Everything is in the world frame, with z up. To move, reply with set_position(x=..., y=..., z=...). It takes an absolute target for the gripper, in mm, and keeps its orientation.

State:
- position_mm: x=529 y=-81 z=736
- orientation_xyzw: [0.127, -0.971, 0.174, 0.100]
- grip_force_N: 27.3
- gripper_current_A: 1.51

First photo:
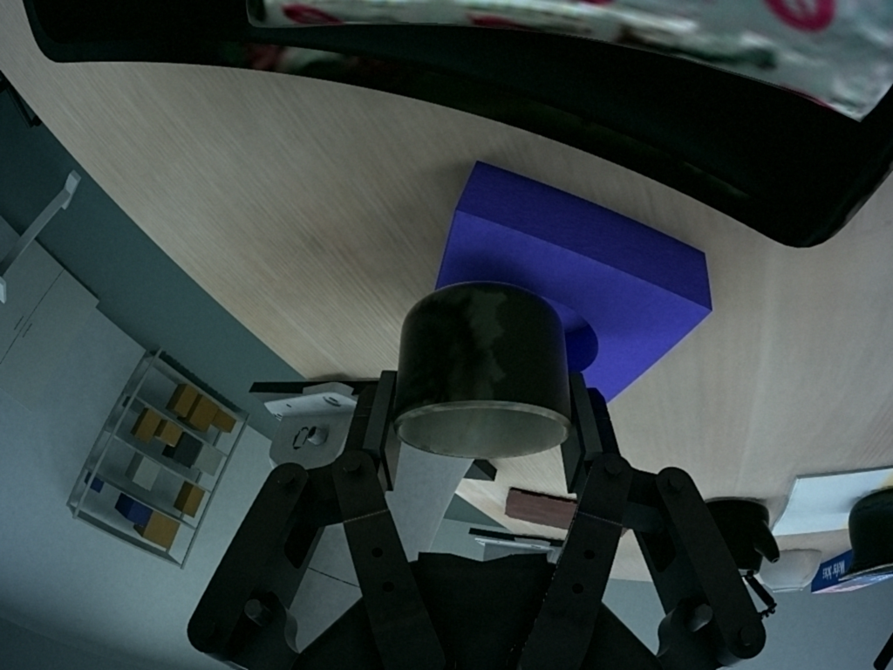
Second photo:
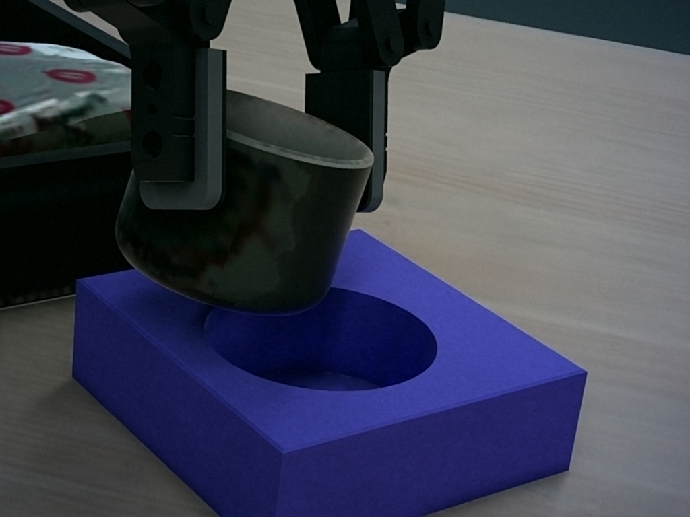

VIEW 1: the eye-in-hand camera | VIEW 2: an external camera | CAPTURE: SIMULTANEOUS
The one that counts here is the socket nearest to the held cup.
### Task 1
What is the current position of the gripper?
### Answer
x=529 y=-81 z=736

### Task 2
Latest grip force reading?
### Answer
27.3 N

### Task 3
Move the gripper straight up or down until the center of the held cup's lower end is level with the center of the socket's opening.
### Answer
set_position(x=529, y=-81, z=724)

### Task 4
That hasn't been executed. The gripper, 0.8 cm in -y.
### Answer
set_position(x=529, y=-89, z=736)
